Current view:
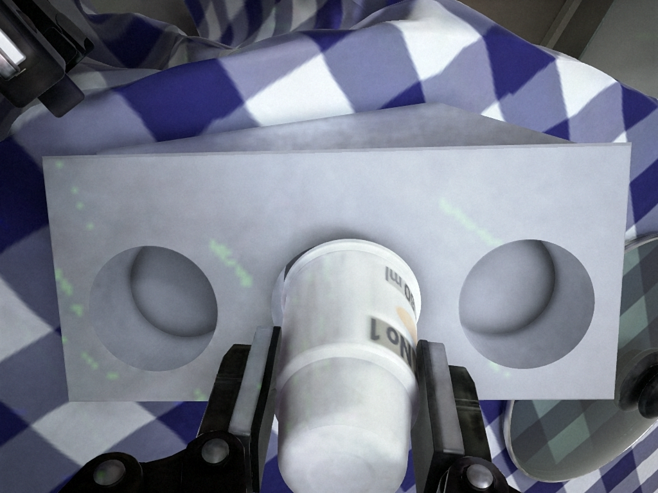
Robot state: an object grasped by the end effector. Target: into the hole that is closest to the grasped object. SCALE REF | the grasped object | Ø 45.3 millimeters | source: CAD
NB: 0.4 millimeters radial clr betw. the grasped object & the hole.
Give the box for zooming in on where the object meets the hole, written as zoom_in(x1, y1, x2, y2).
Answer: zoom_in(160, 123, 530, 493)
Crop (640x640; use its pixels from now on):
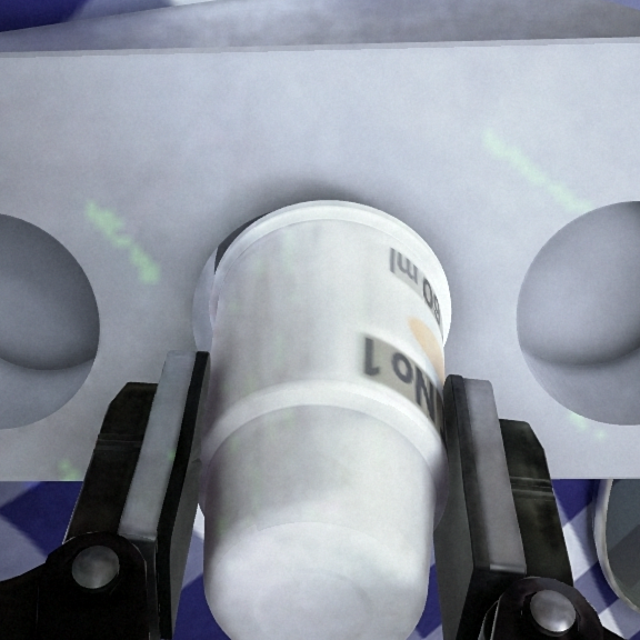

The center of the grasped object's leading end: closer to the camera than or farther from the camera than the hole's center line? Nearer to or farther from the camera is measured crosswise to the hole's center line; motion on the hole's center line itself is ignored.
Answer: Closer

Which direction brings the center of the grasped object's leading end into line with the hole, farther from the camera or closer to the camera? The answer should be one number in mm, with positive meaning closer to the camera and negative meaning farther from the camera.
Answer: -5.8

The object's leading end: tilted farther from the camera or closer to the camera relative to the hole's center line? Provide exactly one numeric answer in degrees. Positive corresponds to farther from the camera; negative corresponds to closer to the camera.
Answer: -16.4

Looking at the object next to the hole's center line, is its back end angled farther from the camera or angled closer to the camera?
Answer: Farther

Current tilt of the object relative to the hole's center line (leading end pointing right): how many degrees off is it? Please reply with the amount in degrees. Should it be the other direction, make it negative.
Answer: +0.7

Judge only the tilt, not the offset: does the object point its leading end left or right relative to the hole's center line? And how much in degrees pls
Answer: 0.7 degrees right

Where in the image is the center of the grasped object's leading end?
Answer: x=329, y=305

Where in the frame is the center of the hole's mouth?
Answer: x=305, y=319

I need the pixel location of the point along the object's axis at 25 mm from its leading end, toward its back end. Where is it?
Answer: x=325, y=385

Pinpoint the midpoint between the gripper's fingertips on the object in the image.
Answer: x=325, y=398

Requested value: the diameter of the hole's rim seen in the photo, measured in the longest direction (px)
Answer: 229

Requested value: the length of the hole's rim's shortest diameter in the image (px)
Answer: 219

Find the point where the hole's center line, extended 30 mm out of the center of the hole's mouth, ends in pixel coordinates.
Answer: x=301, y=368

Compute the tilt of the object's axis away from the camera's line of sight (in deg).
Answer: 31.8

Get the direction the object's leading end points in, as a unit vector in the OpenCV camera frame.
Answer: [0.06, -0.44, 0.89]

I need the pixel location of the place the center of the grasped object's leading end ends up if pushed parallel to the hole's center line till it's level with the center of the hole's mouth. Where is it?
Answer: x=329, y=292

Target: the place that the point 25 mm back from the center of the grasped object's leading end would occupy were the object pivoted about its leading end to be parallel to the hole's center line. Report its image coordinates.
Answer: x=329, y=346
